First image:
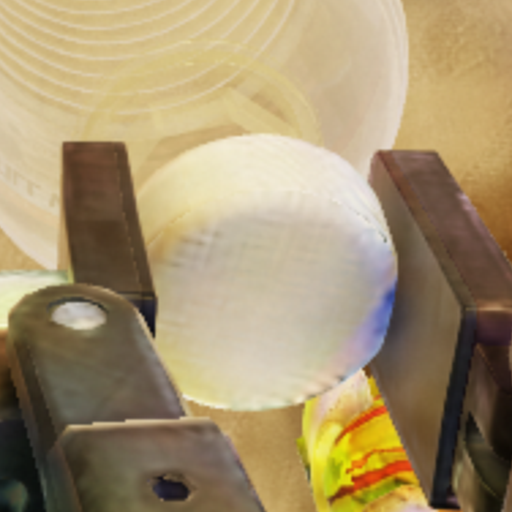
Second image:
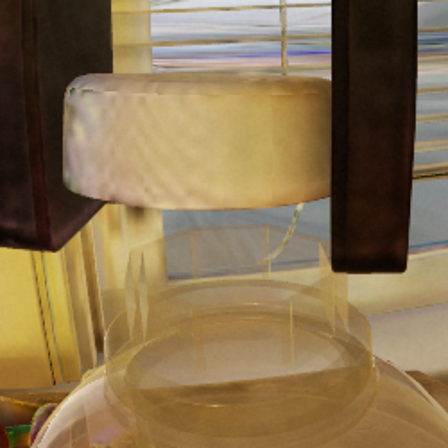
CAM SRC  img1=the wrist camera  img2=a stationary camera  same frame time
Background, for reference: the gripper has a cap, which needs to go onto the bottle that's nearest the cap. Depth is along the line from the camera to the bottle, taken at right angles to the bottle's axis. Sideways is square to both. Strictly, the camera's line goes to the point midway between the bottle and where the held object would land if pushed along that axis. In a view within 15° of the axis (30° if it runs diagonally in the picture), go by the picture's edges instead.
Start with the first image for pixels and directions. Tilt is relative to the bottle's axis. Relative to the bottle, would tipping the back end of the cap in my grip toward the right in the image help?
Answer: Yes
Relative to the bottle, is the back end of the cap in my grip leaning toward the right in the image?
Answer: No
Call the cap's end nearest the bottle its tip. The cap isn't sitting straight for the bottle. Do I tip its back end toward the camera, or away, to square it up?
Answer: Toward
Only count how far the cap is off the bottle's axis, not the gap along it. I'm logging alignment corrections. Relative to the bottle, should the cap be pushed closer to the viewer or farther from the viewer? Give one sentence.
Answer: It should be pushed closer to the viewer.
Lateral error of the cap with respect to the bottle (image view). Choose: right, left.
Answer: Right
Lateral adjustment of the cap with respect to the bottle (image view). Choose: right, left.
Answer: Left
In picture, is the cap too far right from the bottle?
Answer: Yes
